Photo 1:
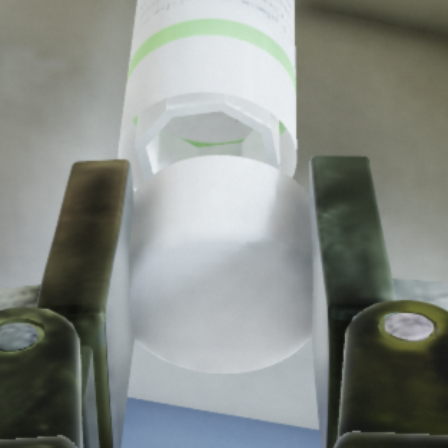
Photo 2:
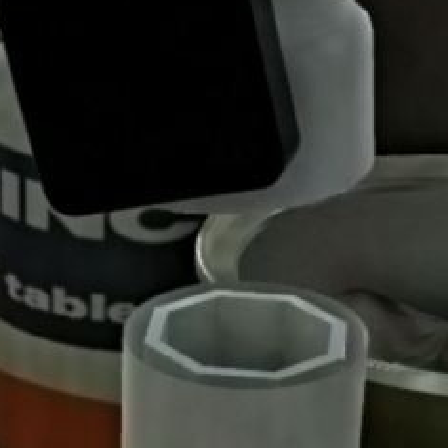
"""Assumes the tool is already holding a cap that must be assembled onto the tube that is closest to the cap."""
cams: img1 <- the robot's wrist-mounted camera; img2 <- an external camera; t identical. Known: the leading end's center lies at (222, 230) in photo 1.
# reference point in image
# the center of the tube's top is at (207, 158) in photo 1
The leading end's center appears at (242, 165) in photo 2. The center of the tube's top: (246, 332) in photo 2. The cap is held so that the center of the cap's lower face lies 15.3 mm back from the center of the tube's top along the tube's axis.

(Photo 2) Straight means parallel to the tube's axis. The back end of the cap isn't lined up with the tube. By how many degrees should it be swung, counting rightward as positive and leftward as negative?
+5°
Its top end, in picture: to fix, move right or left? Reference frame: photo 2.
right
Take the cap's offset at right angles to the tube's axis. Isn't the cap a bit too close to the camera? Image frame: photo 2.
No
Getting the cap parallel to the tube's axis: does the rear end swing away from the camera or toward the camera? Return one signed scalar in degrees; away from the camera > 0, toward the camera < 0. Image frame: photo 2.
-1
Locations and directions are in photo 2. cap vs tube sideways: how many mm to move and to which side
1 mm, right
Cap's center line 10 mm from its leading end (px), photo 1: (220, 284)
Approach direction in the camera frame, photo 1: [0.03, -0.60, 0.80]
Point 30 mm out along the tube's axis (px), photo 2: (262, 16)
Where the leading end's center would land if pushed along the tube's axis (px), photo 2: (235, 319)
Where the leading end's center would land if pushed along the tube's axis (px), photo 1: (224, 148)
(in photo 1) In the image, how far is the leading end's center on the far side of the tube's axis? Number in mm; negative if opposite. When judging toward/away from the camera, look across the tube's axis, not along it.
-2
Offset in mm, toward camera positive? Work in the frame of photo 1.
2 mm
